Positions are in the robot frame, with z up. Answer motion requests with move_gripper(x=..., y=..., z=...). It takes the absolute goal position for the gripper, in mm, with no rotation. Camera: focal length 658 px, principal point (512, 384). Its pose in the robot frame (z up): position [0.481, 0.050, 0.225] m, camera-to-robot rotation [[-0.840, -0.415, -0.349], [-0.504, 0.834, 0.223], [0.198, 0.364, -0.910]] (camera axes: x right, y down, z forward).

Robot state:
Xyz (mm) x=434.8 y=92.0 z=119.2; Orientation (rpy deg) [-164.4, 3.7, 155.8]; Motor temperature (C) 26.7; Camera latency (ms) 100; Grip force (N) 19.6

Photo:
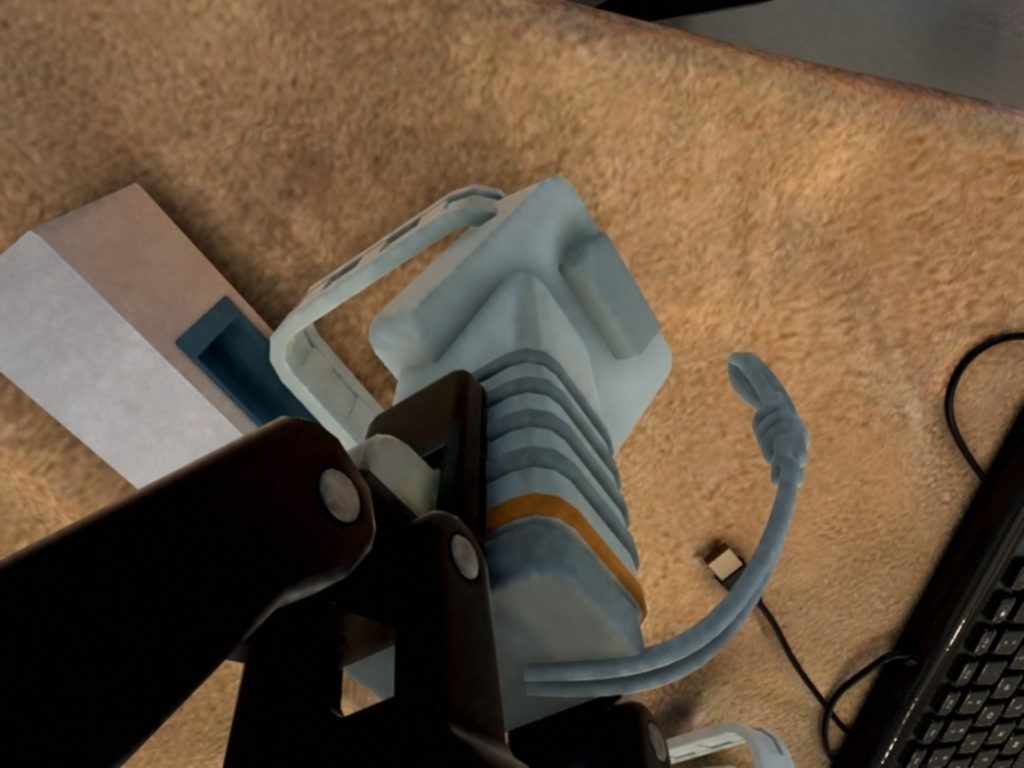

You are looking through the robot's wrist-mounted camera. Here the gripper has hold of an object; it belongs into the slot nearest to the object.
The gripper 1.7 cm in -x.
move_gripper(x=417.8, y=92.0, z=119.2)
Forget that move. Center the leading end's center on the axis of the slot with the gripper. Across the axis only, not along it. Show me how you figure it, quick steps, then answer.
Now at x=434.8 y=92.0 z=119.2
Move by x=6.0 y=-0.2 z=8.0
x: 434.8 + 6.0 = 440.8
y: 92.0 - 0.2 = 91.8
z: 119.2 + 8.0 = 127.2
=> move_gripper(x=440.8, y=91.8, z=127.2)
